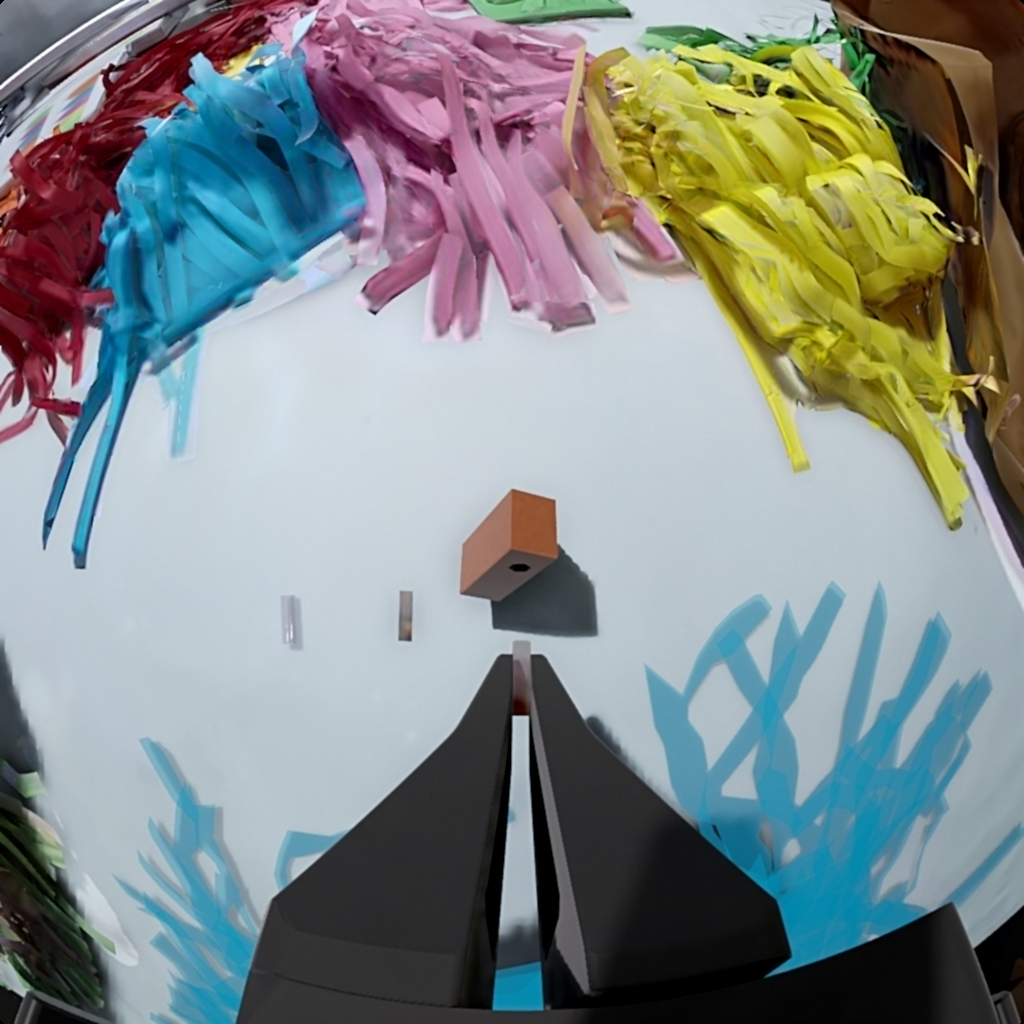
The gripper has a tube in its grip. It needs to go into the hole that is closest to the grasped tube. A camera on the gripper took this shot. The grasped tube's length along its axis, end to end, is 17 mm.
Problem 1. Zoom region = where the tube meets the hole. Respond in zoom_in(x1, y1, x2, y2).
zoom_in(370, 500, 600, 730)
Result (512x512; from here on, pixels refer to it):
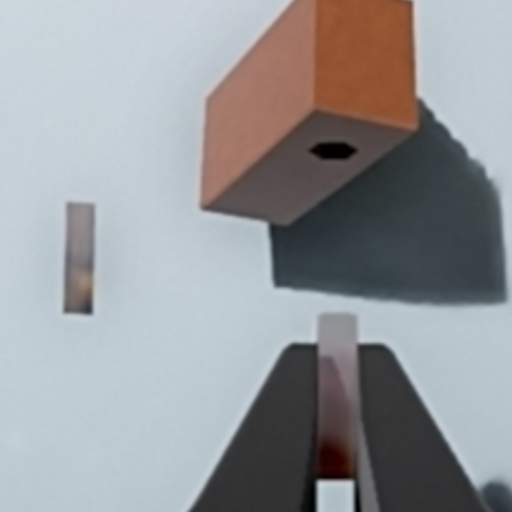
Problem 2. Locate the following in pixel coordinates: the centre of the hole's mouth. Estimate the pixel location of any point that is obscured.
x=333, y=151
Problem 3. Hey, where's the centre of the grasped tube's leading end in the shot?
x=337, y=315
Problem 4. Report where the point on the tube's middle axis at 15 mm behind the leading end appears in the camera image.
x=336, y=462
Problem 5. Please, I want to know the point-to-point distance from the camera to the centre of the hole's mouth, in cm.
12.2 cm
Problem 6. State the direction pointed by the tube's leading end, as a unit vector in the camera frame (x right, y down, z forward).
[0.01, -0.92, 0.40]
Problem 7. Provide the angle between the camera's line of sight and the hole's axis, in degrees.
67°
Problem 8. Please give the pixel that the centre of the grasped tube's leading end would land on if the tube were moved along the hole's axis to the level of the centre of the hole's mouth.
x=338, y=142
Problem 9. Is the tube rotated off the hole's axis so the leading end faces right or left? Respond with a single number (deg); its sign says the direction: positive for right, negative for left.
0
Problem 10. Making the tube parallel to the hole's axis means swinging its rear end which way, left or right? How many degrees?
0°
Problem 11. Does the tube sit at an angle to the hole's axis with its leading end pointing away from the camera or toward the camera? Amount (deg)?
toward, 6°
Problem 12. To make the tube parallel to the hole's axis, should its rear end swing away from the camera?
no
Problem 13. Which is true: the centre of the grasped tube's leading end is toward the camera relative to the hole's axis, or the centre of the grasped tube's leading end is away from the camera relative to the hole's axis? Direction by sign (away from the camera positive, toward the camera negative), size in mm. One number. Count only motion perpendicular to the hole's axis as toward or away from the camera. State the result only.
-2
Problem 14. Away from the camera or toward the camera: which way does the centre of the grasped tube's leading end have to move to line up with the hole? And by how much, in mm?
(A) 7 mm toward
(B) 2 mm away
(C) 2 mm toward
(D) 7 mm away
B
